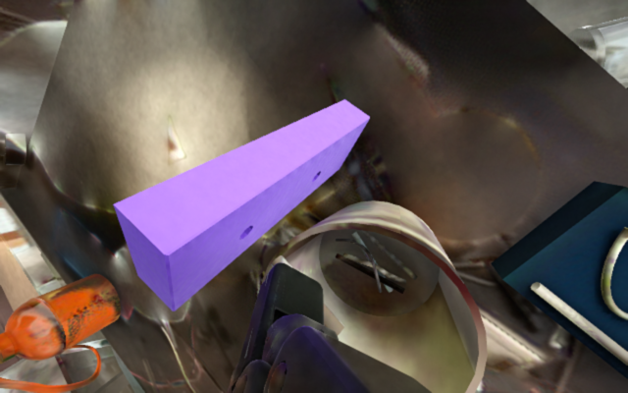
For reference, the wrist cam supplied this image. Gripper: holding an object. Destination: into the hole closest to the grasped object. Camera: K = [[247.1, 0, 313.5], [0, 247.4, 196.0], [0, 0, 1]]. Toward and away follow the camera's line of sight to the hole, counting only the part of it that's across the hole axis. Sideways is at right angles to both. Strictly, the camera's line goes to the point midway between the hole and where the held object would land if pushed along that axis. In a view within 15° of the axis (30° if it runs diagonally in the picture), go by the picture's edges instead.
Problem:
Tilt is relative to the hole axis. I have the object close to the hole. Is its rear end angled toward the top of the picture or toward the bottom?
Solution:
Bottom
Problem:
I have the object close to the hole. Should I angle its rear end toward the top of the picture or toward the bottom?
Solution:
Top
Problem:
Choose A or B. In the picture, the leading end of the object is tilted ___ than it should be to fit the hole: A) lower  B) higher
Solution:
B
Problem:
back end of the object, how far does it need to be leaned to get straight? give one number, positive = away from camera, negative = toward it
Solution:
+5°
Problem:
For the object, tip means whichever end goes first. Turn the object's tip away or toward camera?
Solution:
toward
